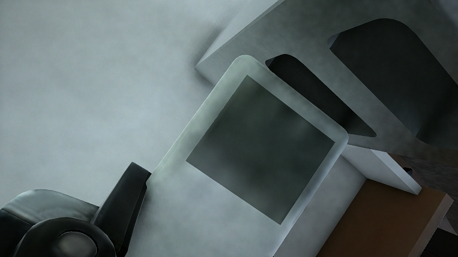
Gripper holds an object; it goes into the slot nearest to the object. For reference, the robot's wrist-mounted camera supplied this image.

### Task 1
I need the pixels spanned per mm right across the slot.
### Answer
3.1
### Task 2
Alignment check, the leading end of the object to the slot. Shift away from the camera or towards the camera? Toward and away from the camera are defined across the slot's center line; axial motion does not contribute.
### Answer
Away
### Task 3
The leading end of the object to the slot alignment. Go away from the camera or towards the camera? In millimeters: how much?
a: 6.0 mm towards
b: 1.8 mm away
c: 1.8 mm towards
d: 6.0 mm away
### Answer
d
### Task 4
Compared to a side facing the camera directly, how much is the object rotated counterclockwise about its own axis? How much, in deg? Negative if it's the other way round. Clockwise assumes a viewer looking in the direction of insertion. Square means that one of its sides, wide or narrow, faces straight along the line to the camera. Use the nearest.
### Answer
-15.1
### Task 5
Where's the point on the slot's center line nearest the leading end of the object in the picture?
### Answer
(309, 114)
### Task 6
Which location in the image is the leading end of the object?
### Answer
(291, 95)
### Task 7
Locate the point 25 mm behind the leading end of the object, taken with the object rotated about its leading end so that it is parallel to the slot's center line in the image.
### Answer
(246, 161)
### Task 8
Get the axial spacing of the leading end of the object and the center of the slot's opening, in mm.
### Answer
6.1
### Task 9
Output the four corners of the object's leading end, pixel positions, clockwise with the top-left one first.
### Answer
(246, 48), (355, 133), (325, 131), (235, 62)
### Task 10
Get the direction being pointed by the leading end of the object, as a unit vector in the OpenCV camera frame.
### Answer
[0.58, -0.81, 0.08]
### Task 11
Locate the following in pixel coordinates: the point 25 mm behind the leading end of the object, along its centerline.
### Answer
(246, 161)
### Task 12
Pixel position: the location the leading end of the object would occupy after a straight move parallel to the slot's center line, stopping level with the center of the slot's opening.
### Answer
(302, 80)
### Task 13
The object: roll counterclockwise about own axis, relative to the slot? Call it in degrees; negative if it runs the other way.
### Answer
8.9
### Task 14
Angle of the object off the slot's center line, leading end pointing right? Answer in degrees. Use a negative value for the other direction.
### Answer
0.3
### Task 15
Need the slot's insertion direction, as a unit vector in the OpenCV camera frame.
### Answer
[0.57, -0.81, 0.10]
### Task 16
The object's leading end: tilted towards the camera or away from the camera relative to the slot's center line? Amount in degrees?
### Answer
1.2° towards
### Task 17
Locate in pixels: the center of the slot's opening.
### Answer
(319, 99)
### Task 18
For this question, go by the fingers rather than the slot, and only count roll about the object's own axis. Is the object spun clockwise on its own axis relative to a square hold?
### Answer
No
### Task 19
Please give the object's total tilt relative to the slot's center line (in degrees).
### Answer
1.2
